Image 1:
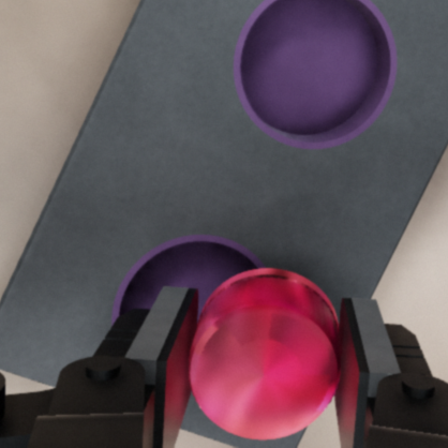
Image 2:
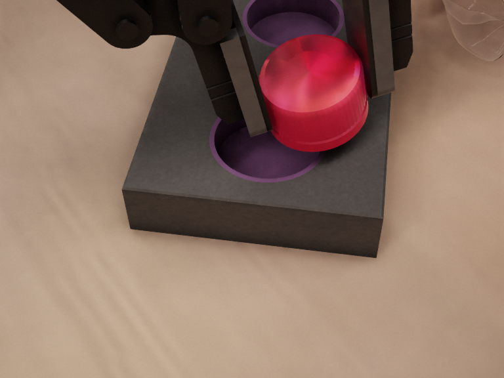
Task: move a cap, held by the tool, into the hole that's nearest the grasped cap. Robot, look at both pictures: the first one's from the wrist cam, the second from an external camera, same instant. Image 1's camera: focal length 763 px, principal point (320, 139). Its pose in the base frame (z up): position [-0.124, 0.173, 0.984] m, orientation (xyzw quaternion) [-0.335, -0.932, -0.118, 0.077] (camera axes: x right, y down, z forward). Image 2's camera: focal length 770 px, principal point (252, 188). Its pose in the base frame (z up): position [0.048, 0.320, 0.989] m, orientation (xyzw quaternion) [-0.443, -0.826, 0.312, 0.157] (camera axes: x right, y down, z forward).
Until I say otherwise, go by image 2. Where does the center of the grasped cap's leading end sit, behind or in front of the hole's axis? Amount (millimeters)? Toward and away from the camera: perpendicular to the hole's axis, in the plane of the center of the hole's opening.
Behind, 3.1 mm
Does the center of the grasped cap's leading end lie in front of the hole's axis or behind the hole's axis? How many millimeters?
Behind, 3.1 mm
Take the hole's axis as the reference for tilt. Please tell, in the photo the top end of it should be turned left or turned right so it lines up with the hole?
right
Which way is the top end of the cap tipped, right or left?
It's tipped left.
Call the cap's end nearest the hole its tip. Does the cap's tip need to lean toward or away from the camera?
It needs to lean toward the camera.
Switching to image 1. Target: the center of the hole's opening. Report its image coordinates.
(196, 314)
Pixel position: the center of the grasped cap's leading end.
(268, 334)
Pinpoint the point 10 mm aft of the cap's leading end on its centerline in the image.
(265, 358)
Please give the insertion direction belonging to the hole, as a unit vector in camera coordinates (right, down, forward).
[-0.22, -0.17, 0.96]
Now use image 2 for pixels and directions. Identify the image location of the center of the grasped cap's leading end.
(317, 110)
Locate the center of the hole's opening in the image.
(268, 137)
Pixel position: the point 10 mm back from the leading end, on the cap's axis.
(312, 88)
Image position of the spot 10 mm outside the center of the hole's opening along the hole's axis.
(268, 113)
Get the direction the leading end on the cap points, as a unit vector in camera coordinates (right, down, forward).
[0.19, 0.55, 0.82]
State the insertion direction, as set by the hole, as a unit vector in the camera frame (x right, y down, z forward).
[0.02, 0.65, 0.76]
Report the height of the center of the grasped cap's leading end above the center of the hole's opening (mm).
8.7 mm
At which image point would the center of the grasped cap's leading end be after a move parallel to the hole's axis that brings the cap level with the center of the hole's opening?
(315, 131)
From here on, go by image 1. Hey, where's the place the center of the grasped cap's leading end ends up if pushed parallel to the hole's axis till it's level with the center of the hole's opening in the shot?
(262, 318)
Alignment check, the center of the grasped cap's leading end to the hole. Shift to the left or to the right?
Left
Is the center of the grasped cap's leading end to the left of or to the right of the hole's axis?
Right
